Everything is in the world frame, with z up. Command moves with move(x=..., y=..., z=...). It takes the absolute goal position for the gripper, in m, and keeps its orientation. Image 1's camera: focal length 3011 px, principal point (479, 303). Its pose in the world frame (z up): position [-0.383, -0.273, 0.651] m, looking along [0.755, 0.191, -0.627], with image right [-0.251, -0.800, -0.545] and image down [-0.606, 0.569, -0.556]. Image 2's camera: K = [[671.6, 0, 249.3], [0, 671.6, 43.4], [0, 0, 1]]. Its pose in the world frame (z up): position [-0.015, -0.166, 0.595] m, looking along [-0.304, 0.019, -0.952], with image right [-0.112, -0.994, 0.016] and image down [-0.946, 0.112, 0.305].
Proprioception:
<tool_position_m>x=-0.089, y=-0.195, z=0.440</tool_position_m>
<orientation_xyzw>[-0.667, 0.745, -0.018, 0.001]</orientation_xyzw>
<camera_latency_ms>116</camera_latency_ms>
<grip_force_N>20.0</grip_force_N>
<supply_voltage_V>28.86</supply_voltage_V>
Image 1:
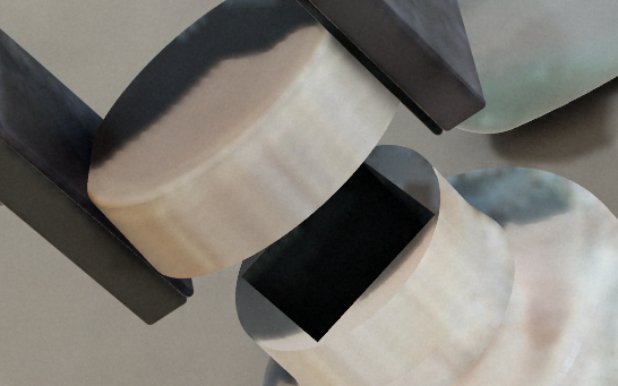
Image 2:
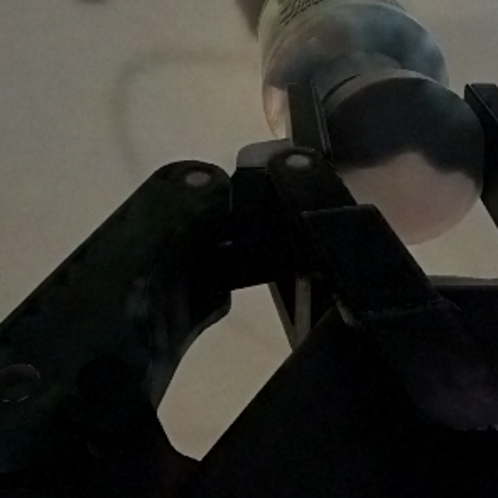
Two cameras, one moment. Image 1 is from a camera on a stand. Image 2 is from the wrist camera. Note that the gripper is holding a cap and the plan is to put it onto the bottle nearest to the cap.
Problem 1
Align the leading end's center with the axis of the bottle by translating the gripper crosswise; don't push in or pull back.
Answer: move(x=-0.090, y=-0.193, z=0.440)
